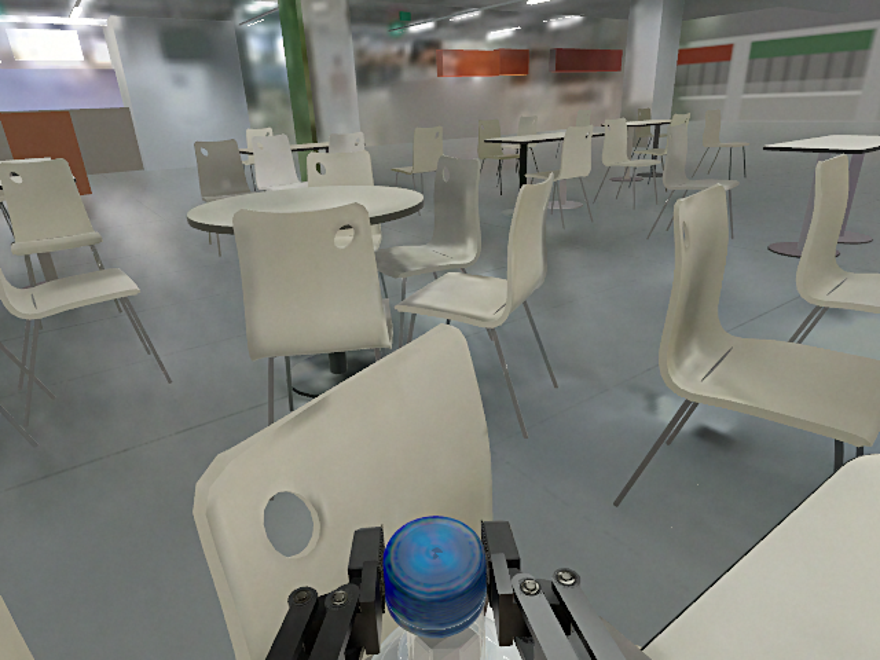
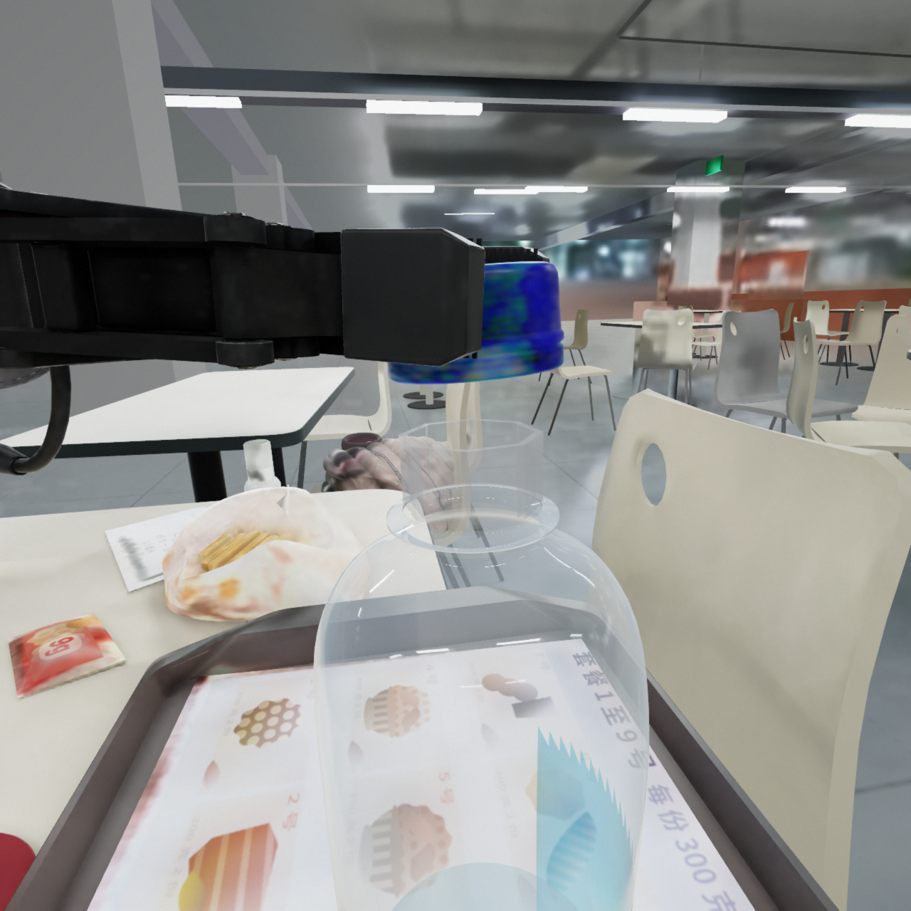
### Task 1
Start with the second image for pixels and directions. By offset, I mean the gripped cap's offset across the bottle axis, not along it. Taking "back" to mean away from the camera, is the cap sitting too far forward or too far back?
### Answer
too far back
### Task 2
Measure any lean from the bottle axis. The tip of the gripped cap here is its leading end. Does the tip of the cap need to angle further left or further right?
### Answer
Further left
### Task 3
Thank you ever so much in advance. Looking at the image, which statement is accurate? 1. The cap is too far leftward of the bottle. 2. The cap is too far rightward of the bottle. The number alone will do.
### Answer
2
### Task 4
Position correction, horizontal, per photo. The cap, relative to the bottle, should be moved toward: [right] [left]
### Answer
Left
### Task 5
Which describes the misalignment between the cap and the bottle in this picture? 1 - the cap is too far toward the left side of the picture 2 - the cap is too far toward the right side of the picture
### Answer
2
